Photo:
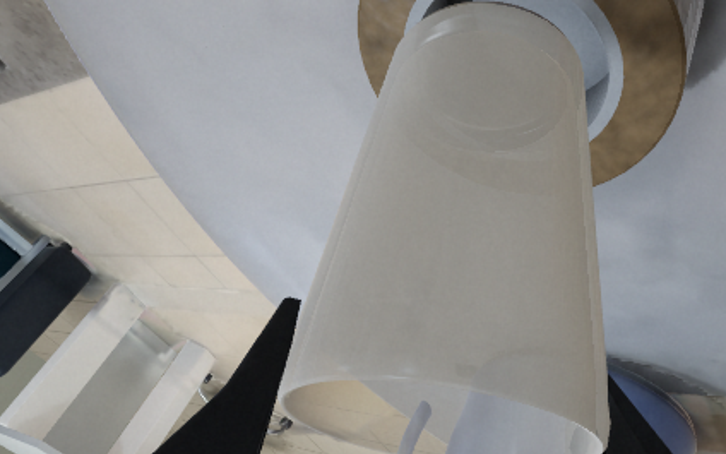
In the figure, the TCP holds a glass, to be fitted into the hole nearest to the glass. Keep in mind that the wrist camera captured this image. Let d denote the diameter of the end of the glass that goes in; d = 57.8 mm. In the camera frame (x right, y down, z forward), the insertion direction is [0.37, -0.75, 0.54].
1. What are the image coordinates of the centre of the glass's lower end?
(486, 77)

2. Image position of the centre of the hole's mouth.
(507, 73)

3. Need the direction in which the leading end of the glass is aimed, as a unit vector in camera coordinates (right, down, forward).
[0.15, -0.88, 0.45]

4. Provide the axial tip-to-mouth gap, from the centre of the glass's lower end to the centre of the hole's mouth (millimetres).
9.2 mm

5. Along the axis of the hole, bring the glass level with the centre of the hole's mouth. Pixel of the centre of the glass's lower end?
(496, 59)

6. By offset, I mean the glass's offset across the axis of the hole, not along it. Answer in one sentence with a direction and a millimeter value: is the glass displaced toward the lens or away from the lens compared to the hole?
It is displaced 2.5 mm toward the lens.

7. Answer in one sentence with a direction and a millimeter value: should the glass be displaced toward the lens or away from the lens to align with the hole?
It should be displaced 2.5 mm away from the lens.

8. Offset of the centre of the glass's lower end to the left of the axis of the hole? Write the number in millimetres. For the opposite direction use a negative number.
+4.8

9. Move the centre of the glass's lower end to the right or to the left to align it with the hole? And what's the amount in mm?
right, 4.8 mm

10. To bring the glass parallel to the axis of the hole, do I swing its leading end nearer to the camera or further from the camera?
further

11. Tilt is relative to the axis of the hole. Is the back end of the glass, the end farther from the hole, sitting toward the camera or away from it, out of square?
Away from it

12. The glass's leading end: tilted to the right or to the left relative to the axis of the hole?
left

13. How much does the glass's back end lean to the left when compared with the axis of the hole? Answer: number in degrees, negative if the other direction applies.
-15
